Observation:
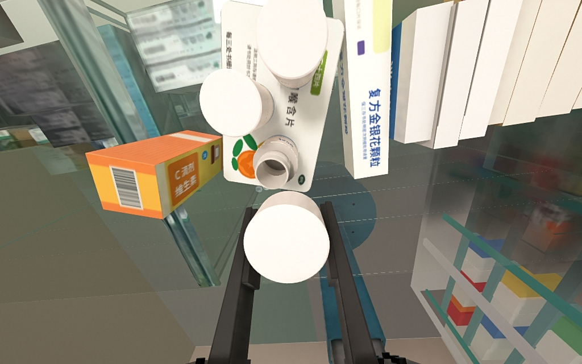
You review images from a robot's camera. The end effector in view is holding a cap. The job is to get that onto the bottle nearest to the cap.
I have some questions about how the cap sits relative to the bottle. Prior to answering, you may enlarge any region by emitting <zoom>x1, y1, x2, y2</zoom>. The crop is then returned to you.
<zoom>210, 110, 380, 280</zoom>
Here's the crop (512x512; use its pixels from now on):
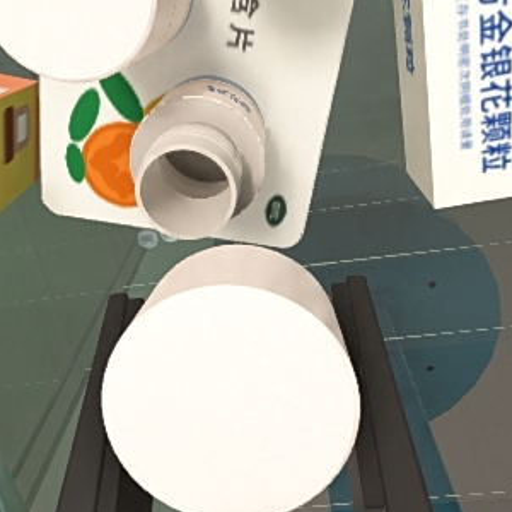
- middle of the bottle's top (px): (185, 194)
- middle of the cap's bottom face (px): (239, 340)
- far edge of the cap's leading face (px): (218, 426)
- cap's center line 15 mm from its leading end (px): (234, 375)
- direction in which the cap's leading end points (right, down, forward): [0.05, -0.19, 0.98]
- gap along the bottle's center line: 35.6 mm
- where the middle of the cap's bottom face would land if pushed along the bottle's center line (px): (245, 256)

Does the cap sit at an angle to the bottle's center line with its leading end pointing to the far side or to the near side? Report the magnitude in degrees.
13° to the far side

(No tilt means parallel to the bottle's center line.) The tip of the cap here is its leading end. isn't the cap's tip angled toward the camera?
no

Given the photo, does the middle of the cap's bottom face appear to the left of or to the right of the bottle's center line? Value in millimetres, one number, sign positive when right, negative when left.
18.7

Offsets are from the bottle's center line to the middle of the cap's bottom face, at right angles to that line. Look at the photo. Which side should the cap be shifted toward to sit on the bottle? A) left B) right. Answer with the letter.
A

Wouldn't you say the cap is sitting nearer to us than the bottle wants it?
No

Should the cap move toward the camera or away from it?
toward
